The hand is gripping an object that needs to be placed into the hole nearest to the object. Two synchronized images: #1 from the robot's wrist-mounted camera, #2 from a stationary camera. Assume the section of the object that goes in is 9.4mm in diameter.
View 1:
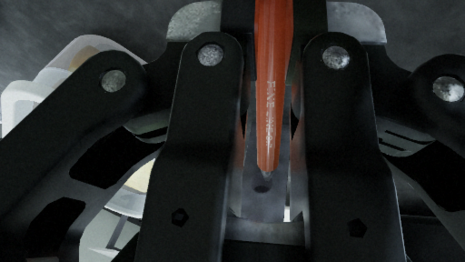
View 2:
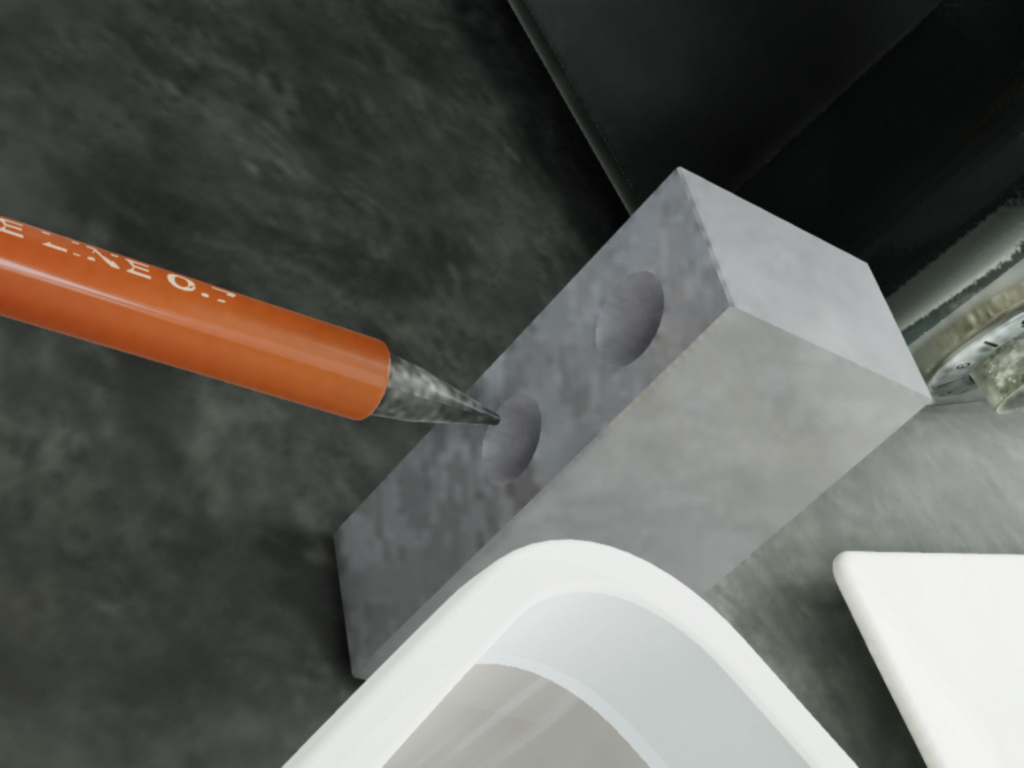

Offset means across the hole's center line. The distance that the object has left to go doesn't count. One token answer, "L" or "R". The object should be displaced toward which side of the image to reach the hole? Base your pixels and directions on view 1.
L
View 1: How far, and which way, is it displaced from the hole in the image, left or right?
4 mm right
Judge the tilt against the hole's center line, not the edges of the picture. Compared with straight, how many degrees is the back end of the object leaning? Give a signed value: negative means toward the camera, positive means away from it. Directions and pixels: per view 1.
+3.6°
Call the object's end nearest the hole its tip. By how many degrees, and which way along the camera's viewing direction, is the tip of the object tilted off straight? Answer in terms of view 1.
3.6° toward the camera
